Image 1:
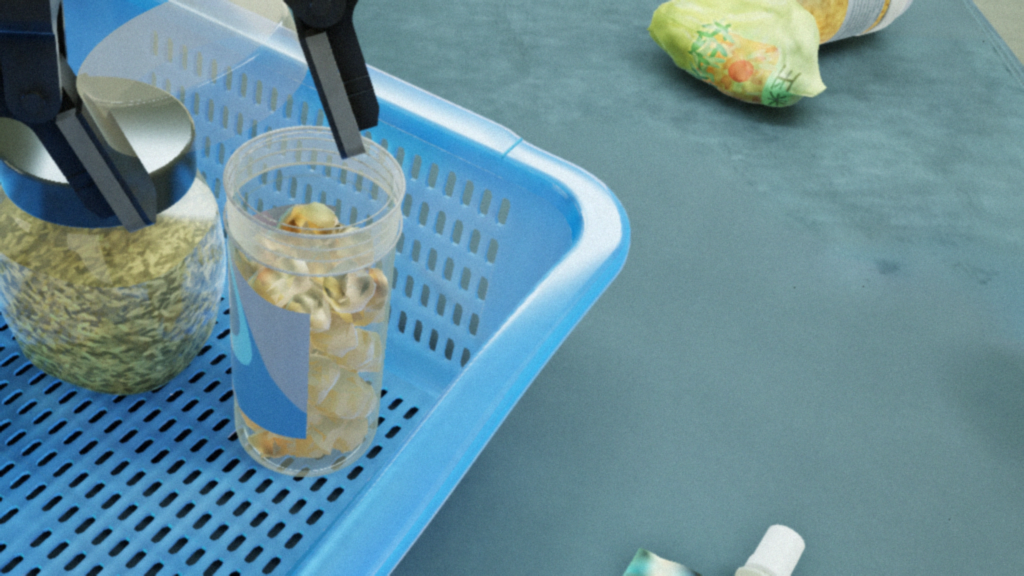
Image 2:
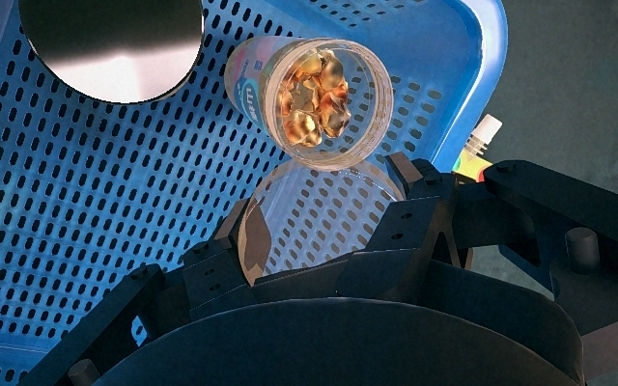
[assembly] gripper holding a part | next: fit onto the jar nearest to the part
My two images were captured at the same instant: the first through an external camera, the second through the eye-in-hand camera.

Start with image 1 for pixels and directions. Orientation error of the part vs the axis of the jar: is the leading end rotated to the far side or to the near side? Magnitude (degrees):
near side, 5 degrees

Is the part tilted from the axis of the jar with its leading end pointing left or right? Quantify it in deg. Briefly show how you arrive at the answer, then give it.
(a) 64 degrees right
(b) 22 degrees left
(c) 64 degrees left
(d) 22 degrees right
Leading end at x=206, y=91
10 mm back along its center line: x=189, y=58
If it were straight, that would be at x=204, y=57
The difference has a component of 15.5 px left
At about 4.2 px/mm, that's 15.5 / 4.2 = 3.7 mm
Its tail end leans asin(3.7 / 10) = 22° that way, so its leading end points right
=> d

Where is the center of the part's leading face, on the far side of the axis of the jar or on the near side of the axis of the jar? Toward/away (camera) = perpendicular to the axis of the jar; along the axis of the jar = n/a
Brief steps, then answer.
Image 1: leading end at x=206, y=91, jar at x=315, y=177
Image 2: leading end at x=326, y=230, jar at x=336, y=108
Let g be the gap along the axis, d the offset away from image 1's camera, and s the offset to the right in image 1
s ≈ -29.6 mm
In image 1 it looks 20.2 mm out along the axis: 0.79 g + 0.61 d + 0.03 s = 20.2
In image 2 it looks 12.5 mm out along the axis: 0.43 g - 0.54 d + 0.72 s = 12.5
Solving: g = 46.5 mm, d = -25.6 mm
=> near side

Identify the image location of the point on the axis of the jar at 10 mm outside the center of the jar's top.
x=316, y=151

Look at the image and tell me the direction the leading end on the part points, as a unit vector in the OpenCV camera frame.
[0.24, 0.72, 0.65]

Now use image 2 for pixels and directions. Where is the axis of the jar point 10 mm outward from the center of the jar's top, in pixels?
x=346, y=112

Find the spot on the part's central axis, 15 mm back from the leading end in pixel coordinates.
x=326, y=251

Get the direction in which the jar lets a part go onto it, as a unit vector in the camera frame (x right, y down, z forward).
[-0.35, -0.33, 0.88]

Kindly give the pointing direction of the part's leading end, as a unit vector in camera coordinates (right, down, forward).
[0.03, -0.36, 0.93]

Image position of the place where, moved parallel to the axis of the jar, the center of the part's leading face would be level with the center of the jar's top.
x=284, y=186

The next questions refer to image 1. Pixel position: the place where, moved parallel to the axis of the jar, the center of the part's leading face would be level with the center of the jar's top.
x=212, y=231

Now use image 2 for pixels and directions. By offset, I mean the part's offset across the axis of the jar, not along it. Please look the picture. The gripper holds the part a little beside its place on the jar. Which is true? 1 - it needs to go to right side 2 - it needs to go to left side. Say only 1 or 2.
1

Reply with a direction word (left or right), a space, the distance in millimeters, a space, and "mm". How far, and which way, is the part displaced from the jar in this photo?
left 23.2 mm

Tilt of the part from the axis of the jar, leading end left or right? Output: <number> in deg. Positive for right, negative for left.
+22
